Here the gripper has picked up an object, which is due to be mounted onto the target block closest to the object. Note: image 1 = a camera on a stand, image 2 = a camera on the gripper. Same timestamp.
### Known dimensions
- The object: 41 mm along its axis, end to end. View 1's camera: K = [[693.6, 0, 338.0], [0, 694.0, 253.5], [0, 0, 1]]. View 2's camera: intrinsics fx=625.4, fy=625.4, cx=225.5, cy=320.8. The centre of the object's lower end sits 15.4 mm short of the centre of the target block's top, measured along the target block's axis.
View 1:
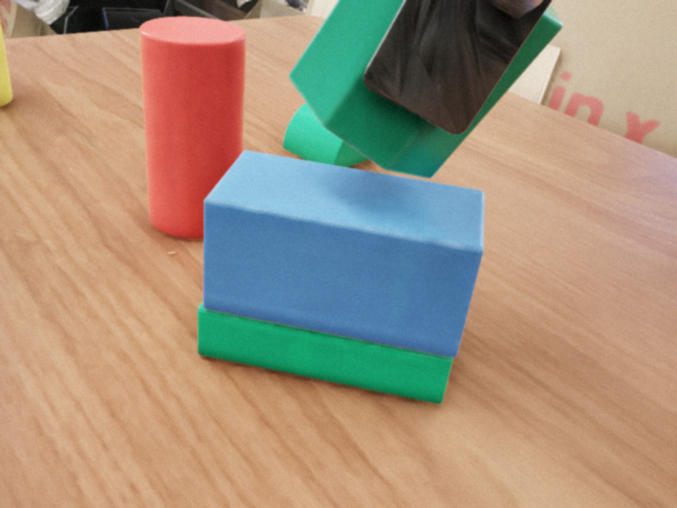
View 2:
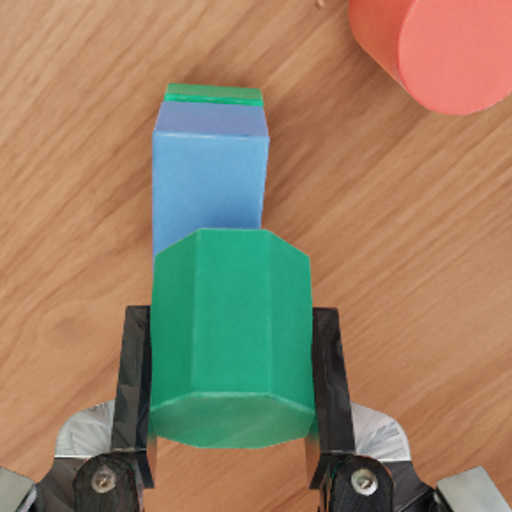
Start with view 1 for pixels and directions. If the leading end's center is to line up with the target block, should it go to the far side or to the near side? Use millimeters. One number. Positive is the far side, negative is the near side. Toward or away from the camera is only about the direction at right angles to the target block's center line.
-6.9

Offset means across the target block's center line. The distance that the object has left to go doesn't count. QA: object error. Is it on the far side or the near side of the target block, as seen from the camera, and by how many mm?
Far side, 6.9 mm

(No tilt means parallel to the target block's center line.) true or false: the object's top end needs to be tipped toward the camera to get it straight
false

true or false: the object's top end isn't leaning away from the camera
true

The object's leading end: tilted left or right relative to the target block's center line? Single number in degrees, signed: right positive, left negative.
-29

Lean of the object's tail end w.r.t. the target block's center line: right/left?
right
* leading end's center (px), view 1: (364, 117)
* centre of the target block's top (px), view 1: (351, 193)
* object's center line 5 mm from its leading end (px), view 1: (377, 100)
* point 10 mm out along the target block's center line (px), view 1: (356, 152)
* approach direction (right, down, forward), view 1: [-0.10, 0.85, 0.52]
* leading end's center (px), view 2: (231, 271)
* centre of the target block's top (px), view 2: (205, 242)
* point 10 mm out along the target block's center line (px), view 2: (204, 260)
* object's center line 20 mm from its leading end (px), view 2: (231, 342)
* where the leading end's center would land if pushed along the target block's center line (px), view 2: (231, 244)
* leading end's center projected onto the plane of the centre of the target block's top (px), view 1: (356, 181)
